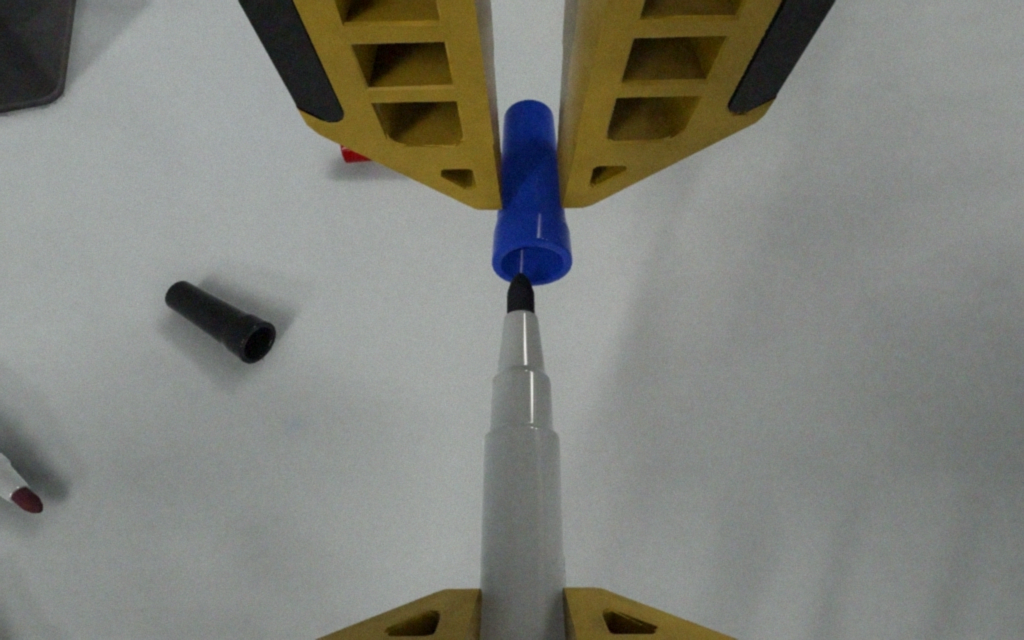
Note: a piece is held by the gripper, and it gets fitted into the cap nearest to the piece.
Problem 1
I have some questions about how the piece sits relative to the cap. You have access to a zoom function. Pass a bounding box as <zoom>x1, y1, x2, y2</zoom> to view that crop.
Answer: <zoom>370, 230, 580, 440</zoom>
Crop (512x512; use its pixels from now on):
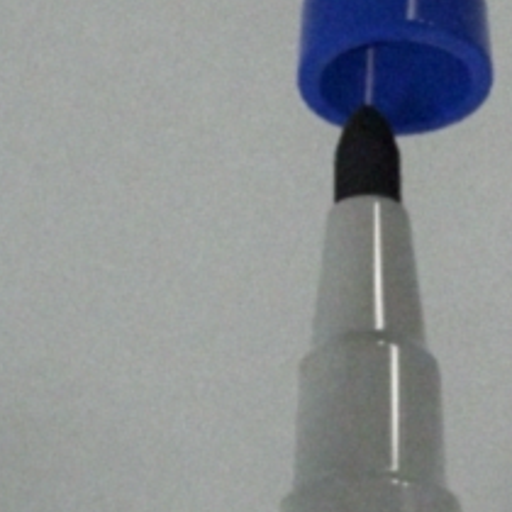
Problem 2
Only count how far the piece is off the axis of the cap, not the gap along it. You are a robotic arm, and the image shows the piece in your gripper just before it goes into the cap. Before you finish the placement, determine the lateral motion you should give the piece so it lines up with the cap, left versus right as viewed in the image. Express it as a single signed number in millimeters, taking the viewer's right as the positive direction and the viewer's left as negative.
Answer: +2.0 mm
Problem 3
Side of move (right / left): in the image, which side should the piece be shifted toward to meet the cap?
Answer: Right
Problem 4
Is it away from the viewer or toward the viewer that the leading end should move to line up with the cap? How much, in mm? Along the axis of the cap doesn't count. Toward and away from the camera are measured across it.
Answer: away, 0.3 mm
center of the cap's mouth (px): (395, 85)
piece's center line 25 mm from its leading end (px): (369, 444)
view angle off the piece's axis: 57 degrees
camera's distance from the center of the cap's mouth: 11.7 cm
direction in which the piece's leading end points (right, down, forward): [0.00, -0.87, 0.49]
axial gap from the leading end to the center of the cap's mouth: 2.0 mm
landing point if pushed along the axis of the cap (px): (366, 84)
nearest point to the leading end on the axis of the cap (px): (395, 109)
